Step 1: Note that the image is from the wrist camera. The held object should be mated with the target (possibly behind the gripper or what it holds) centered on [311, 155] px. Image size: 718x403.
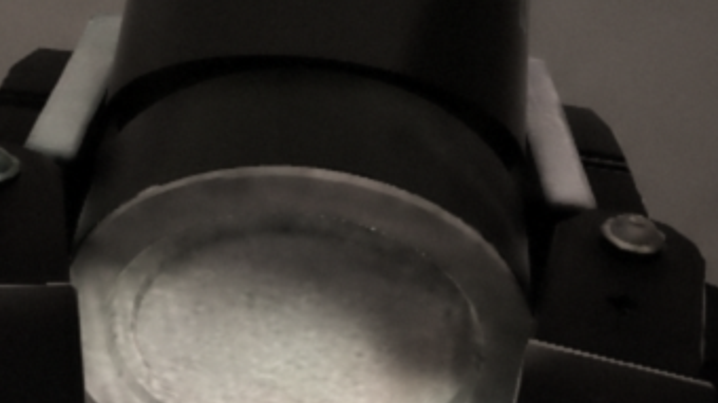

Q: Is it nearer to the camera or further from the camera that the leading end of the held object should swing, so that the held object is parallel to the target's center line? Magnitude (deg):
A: Nearer, 24°
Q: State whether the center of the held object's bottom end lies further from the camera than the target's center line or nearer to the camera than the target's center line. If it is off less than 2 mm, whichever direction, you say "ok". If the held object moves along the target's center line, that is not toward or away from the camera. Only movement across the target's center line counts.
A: ok
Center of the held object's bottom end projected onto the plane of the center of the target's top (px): (314, 153)
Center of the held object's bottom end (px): (303, 239)
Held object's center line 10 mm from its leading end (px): (293, 321)
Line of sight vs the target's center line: 67°
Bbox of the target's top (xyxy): [106, 55, 523, 230]
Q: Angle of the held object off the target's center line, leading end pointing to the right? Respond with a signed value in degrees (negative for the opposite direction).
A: 0
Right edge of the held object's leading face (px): (522, 266)
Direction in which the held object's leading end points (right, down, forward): [0.08, -0.63, 0.78]
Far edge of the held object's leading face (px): (286, 377)
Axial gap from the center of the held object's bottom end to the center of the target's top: 8.8 mm
